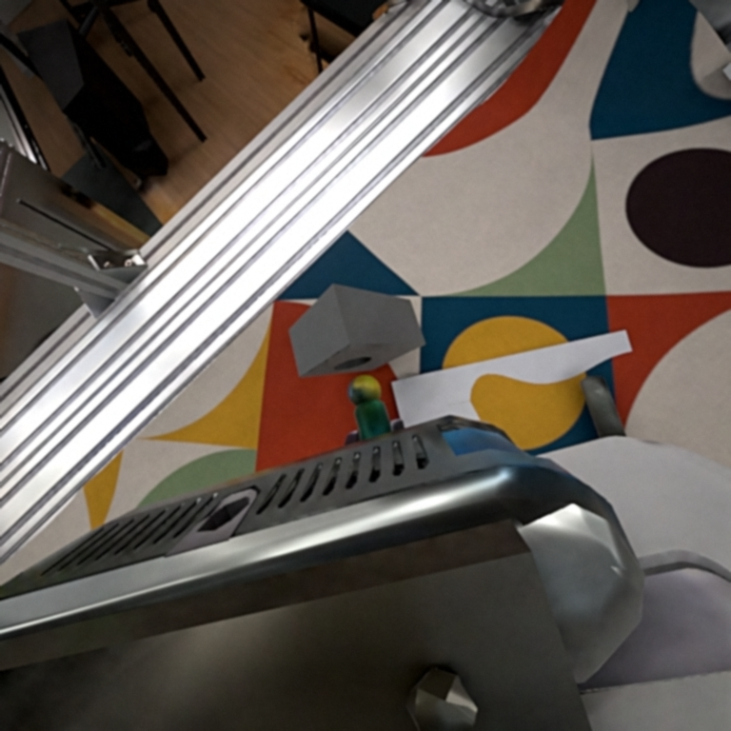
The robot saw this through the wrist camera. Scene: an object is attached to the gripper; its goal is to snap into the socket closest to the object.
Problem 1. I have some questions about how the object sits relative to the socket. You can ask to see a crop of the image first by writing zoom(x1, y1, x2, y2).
zoom(270, 310, 410, 450)
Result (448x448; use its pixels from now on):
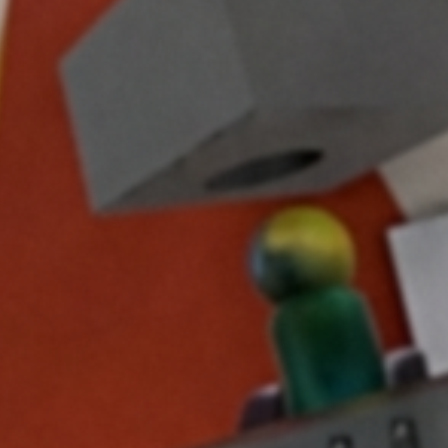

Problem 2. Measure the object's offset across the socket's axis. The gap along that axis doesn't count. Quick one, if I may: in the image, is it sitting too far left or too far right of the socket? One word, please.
right

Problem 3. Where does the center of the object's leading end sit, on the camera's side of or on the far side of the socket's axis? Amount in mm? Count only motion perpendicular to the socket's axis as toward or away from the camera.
Can't tell exactly from this view: somewhere between 3.0 mm to the camera's side and 12.0 mm to the far side. I'd look again from closer, or from another side.

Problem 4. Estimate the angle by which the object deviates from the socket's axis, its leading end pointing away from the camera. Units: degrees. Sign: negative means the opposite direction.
7

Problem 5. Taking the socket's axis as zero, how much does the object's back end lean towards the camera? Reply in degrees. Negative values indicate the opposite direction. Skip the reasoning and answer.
7
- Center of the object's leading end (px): x=286, y=211
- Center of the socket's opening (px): x=264, y=171
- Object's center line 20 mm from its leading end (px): x=309, y=287
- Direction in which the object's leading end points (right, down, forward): [-0.28, -0.91, 0.31]
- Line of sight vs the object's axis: 74°
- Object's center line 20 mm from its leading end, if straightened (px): x=308, y=289
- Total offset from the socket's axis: 2.8 mm
